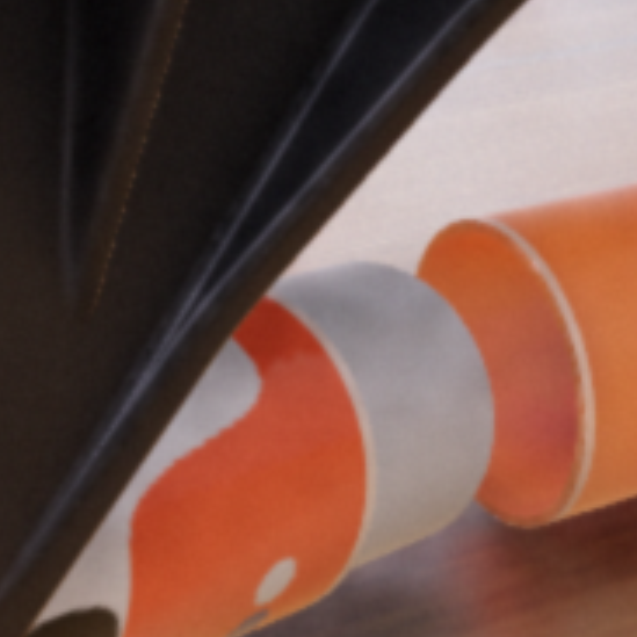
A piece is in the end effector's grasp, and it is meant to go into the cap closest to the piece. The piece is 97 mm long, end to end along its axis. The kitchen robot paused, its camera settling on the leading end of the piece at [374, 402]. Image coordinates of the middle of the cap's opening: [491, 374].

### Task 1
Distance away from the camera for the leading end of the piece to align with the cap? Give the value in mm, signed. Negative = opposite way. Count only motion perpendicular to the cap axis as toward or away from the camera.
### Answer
0
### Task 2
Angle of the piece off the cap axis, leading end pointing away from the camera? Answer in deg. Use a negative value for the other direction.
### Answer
25
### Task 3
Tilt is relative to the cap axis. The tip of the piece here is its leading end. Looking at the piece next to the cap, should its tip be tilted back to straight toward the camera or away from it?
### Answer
Its tip should be tilted back toward the camera.
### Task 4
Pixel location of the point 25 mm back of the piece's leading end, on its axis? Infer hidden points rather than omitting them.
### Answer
[179, 467]
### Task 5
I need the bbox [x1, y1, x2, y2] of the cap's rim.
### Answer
[414, 230, 575, 518]
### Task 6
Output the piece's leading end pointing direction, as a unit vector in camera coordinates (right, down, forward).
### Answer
[0.60, -0.18, 0.78]
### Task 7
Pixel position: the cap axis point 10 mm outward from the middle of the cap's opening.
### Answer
[392, 401]
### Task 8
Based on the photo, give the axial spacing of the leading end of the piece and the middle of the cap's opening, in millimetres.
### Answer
12 mm
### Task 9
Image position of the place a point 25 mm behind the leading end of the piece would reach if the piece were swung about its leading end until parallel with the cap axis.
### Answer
[101, 474]
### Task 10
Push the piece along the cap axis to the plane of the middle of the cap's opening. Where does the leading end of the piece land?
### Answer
[491, 371]
